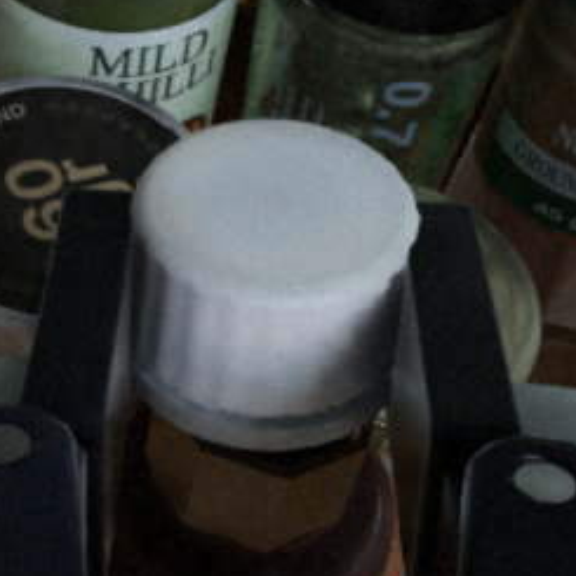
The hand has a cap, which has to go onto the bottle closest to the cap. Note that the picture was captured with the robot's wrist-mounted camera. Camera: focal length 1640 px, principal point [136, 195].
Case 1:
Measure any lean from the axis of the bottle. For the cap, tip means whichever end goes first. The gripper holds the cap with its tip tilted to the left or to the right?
The tip is tilted to the right.
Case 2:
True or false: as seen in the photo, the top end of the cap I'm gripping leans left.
True
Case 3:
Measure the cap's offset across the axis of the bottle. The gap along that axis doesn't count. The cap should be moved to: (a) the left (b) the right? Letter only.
b
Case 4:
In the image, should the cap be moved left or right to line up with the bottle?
Right
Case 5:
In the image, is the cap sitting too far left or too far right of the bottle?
Left
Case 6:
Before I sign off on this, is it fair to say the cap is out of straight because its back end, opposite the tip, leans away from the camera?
Yes
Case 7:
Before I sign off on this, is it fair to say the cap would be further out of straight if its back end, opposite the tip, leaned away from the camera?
Yes
